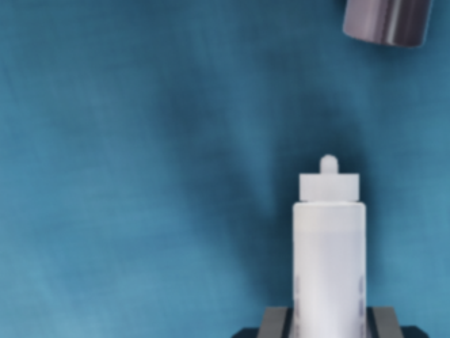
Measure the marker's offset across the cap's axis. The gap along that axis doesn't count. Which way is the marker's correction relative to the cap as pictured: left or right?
Right
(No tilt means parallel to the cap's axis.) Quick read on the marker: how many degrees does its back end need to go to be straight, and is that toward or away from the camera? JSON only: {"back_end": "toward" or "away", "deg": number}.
{"back_end": "away", "deg": 21}
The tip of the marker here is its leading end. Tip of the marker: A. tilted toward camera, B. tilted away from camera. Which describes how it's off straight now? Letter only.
B
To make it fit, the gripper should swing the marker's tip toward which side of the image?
Right
